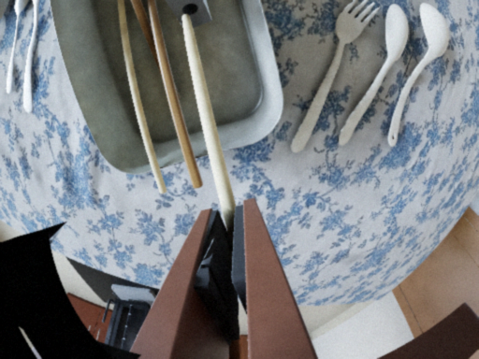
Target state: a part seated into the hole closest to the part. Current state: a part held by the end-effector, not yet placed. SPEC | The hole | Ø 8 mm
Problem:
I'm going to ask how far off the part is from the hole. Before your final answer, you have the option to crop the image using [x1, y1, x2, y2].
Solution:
[140, 0, 240, 100]
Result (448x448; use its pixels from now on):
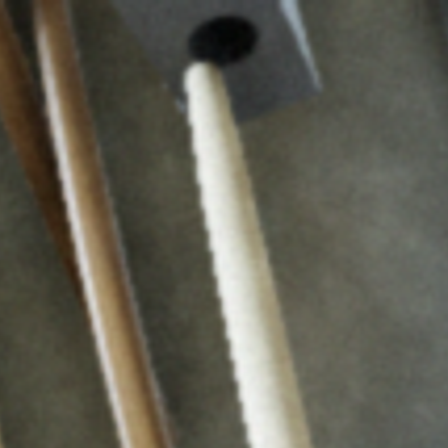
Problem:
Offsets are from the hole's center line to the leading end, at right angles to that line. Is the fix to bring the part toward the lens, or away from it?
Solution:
Toward the lens, 3.1 mm.
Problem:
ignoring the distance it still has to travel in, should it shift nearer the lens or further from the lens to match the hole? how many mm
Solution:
nearer the lens, 3.1 mm
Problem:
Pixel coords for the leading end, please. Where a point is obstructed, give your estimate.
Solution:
[202, 71]
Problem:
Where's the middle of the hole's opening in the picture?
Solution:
[223, 41]
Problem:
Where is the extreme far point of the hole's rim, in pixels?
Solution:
[227, 65]
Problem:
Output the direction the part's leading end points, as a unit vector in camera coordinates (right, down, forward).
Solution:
[-0.24, -0.97, 0.04]
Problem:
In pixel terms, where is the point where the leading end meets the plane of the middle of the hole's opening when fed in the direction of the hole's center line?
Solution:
[201, 65]
